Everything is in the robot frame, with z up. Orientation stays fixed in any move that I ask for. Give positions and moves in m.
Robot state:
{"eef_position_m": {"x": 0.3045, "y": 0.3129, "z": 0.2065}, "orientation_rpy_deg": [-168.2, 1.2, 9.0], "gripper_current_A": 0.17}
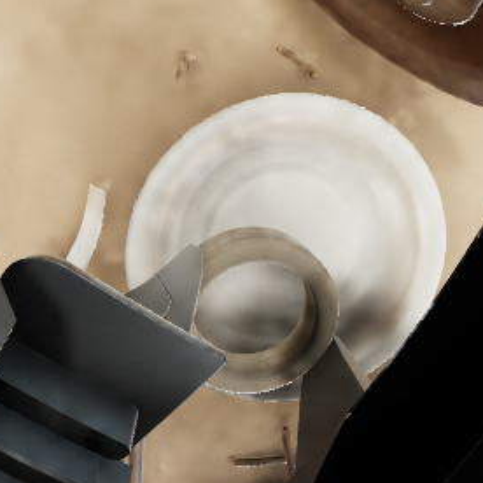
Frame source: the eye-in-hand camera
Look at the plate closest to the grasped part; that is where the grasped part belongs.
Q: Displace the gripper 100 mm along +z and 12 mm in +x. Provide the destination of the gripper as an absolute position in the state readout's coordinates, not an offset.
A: {"x": 0.3165, "y": 0.3129, "z": 0.3065}

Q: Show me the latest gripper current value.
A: 0.17 A

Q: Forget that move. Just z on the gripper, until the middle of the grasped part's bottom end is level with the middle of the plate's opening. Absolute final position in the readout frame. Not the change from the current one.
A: {"x": 0.3045, "y": 0.3129, "z": 0.2039}
